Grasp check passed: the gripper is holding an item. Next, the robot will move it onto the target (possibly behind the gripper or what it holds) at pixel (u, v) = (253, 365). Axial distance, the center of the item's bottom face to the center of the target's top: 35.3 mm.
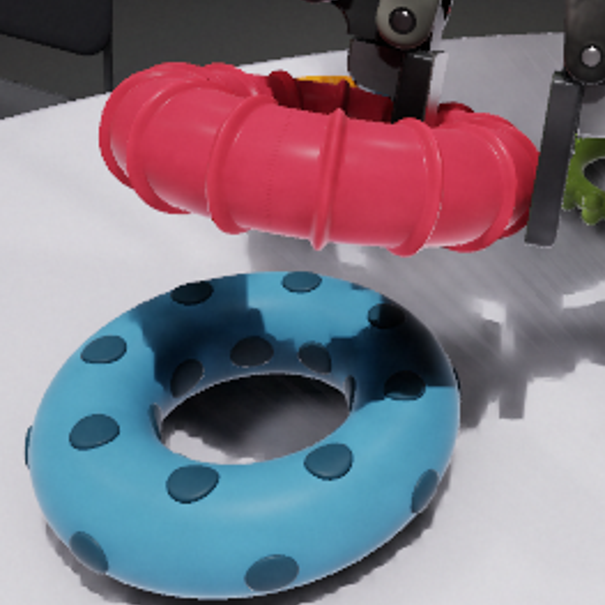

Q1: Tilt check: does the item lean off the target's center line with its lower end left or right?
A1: Left
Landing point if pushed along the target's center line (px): (327, 333)
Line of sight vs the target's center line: 50°
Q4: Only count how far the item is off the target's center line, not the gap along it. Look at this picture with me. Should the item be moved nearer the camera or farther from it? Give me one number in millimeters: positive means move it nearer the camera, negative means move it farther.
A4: +9.4 mm
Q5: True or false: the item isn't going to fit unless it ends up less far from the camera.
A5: True
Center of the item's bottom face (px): (324, 212)
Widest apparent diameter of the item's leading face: 374 px
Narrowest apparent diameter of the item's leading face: 77 px
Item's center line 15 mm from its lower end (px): (334, 149)
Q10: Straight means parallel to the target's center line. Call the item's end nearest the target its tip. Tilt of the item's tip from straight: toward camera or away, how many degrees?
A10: Toward, 20°
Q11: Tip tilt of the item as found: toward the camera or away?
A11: As found, the tip is tilted 20° toward the camera.
